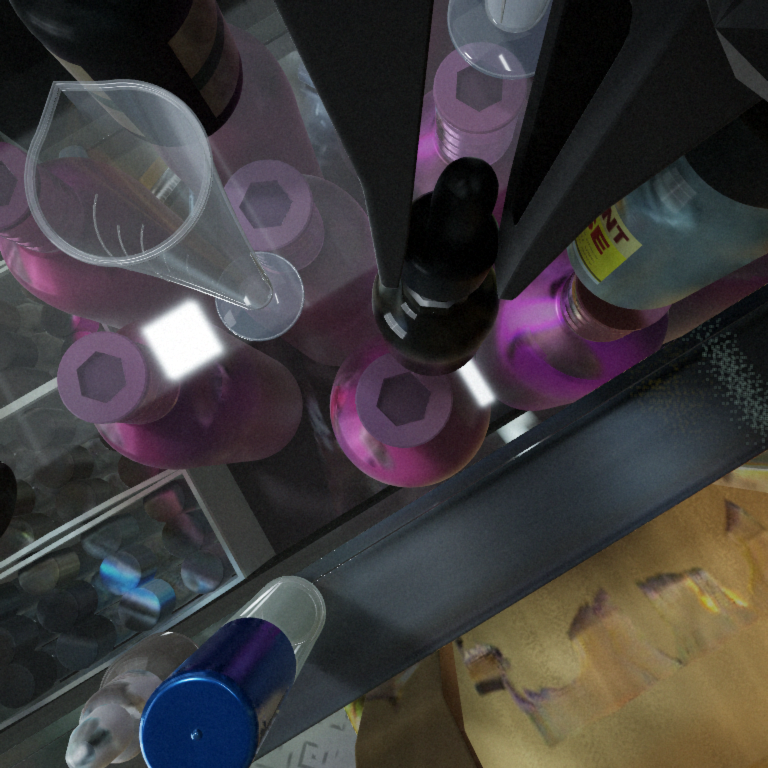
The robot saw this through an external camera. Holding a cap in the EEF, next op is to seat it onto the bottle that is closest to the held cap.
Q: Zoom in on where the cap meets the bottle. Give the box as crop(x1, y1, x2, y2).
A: crop(290, 140, 540, 390)
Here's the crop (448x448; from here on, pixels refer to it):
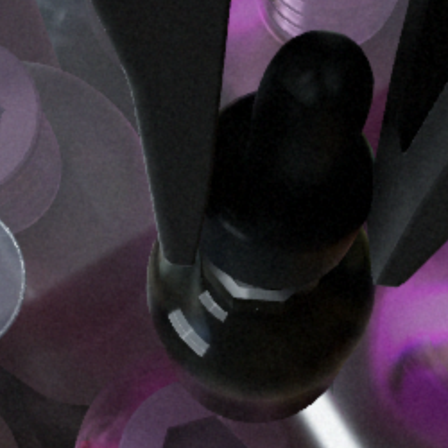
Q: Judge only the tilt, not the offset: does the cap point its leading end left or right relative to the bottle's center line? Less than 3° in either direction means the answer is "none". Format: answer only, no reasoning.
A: Left
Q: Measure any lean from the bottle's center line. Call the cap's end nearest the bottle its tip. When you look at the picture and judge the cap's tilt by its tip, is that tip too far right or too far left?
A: The tip is too far left.
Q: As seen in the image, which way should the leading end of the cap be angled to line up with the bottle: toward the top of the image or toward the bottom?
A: top
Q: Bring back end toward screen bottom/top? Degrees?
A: Toward screen bottom, 10°
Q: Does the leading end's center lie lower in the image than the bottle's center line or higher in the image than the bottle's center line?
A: Higher
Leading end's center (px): [271, 211]
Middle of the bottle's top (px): [264, 240]
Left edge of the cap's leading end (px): [185, 207]
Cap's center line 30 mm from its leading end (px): [318, 86]
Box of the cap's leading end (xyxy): [185, 133, 355, 292]
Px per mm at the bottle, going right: 7.6
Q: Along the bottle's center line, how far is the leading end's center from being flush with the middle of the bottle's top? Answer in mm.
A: Unclear from nearly end-on: about 2 to 19 mm. A side view would help.
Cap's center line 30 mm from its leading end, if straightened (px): [279, 132]
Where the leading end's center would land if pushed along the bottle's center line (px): [269, 224]
